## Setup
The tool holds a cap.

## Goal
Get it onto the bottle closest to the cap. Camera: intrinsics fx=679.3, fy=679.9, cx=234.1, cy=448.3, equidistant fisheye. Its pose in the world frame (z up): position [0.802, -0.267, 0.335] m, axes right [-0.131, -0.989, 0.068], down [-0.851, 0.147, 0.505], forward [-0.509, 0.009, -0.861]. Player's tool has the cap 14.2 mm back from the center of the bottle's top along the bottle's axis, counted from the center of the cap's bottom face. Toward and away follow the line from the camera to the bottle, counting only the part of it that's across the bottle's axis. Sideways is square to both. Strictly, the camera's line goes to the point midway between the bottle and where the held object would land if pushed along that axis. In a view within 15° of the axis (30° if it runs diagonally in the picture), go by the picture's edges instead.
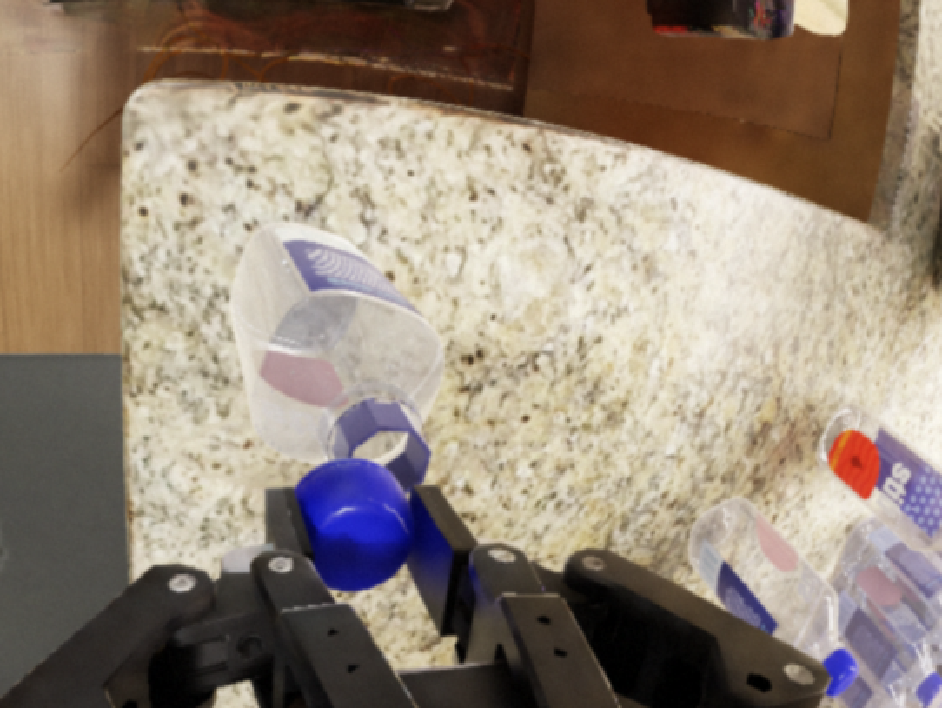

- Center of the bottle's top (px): (387, 465)
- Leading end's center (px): (344, 506)
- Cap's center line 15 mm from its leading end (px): (354, 538)
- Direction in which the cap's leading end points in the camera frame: [-0.02, -0.46, 0.89]
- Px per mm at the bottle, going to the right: 3.5
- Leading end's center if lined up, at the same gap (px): (401, 493)
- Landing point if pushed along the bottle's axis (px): (334, 477)
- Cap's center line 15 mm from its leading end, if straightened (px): (356, 541)
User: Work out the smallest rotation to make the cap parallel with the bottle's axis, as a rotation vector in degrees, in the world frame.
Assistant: [2, -3, 0]
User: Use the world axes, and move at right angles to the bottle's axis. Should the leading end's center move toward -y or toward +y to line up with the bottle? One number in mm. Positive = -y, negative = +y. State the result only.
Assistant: 15.6
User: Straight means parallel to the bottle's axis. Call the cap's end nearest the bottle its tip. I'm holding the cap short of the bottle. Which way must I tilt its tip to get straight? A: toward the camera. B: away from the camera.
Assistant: A
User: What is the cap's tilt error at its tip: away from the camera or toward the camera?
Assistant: The tip is off by 4° away from the camera.
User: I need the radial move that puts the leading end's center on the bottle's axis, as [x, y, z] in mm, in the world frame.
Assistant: [1.2, -15.6, 0.0]
